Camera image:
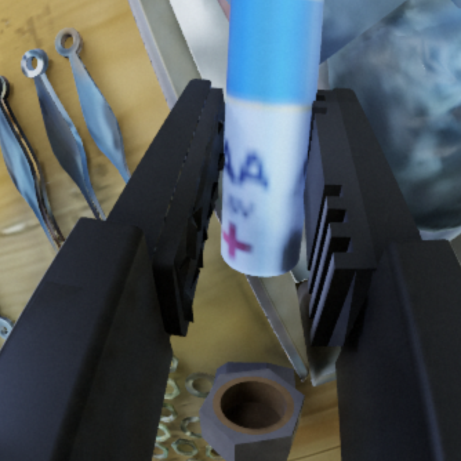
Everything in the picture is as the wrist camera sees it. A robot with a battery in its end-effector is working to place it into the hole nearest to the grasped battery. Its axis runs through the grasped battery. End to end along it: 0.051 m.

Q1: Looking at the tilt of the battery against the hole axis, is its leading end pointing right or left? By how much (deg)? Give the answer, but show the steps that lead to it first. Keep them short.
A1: Leading end at (260, 258)
30 mm back along its center line: (270, 106)
If it were straight, that would be at (267, 107)
The difference has a component of 3.0 px right
At about 6.04 px/mm, that's 3.0 / 6.04 = 0.5 mm
Its back end leans asin(0.5 / 30) = 1° that way, so its leading end points left
So: Left, 1°

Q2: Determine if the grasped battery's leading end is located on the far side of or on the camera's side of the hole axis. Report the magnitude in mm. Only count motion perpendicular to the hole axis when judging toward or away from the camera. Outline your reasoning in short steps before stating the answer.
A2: Leading end at (260, 258), hole at (253, 404)
Gap along the axis ≈ 54.4 mm
Pushed straight in, it lands at (251, 408)
Its miss has a component of 4.9 px towards the camera
Scale that way ≈ 2.8 px/mm
Offset = 4.9 / 2.8 = 1.8 mm
So: Camera's side, 1.8 mm
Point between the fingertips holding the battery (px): (269, 126)
